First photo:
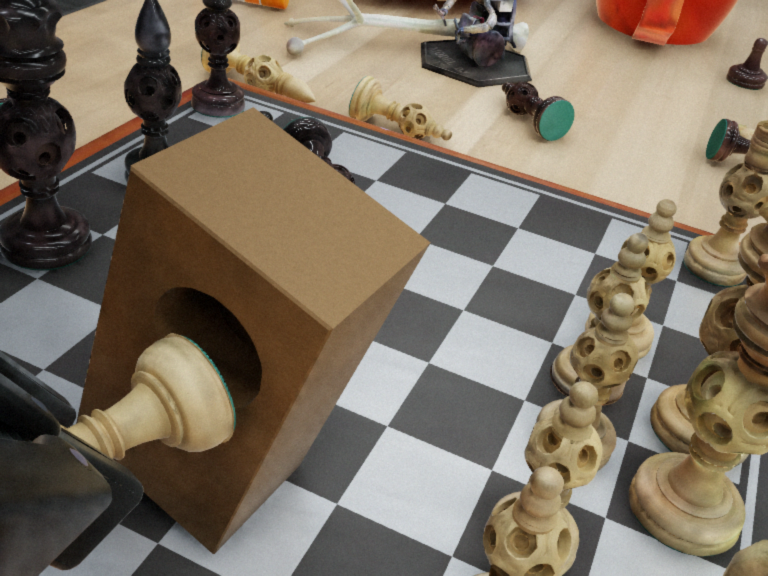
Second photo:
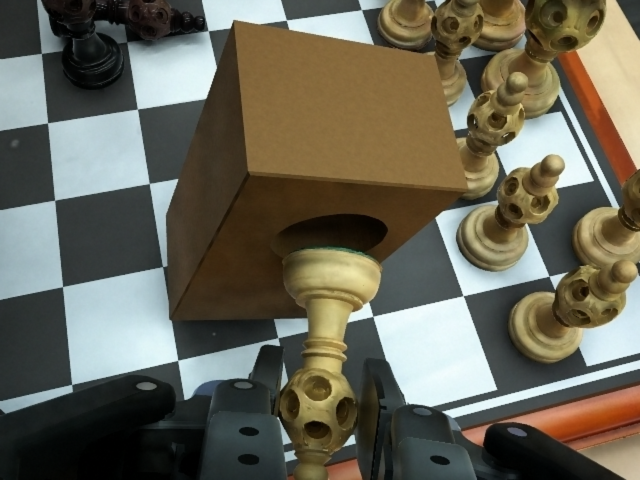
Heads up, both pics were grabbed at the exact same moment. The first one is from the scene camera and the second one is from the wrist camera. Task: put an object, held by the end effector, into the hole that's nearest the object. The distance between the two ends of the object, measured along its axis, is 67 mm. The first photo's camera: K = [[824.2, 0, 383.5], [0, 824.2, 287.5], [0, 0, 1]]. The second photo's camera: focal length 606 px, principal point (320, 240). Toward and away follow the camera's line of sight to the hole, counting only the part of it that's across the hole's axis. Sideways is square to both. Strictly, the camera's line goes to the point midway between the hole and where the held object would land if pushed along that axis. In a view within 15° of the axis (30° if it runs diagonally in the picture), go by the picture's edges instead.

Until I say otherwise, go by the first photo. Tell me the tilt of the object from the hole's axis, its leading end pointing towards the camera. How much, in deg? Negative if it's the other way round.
9
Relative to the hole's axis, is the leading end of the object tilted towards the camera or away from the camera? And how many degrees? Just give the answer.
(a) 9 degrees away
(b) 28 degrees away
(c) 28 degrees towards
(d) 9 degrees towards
d
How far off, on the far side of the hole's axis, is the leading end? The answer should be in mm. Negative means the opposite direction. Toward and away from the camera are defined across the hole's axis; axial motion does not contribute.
6.4
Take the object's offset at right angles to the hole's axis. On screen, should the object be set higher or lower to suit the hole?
higher
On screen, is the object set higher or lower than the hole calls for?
lower
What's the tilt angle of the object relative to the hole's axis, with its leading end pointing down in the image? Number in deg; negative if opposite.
9
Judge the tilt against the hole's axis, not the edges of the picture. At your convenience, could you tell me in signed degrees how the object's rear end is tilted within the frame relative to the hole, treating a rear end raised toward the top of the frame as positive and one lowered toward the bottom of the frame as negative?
+9°
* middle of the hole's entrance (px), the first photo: (206, 349)
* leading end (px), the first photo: (200, 386)
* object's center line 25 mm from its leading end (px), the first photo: (107, 438)
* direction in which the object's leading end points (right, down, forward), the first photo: [0.69, -0.38, 0.61]
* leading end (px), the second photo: (332, 263)
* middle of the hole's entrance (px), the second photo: (329, 240)
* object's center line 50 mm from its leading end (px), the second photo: (316, 441)
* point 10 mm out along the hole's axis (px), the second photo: (334, 273)
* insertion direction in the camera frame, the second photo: [-0.13, -0.91, 0.39]
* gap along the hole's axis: 3.8 mm
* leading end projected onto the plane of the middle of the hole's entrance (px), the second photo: (330, 251)
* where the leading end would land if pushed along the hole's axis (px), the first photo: (210, 378)
